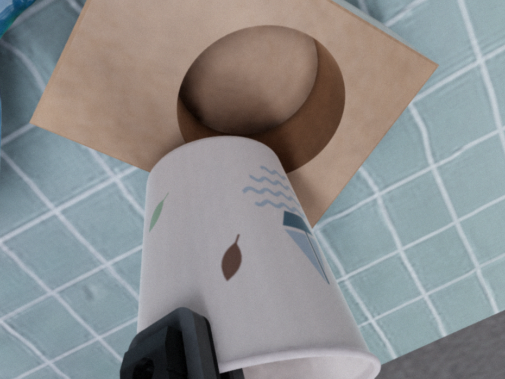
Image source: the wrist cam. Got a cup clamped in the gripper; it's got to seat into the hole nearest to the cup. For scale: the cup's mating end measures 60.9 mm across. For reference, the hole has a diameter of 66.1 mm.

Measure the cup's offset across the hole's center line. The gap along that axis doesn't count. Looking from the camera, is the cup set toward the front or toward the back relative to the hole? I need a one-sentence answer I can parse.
It is set toward the back.

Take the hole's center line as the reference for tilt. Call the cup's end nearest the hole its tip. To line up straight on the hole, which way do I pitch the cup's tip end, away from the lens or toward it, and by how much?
Away from the lens, 22°

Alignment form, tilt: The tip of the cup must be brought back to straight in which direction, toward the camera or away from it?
The tip must be brought back 22° away from the camera.

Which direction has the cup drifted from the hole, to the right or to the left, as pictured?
It has drifted to the left.

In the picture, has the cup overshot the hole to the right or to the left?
It has overshot to the left.
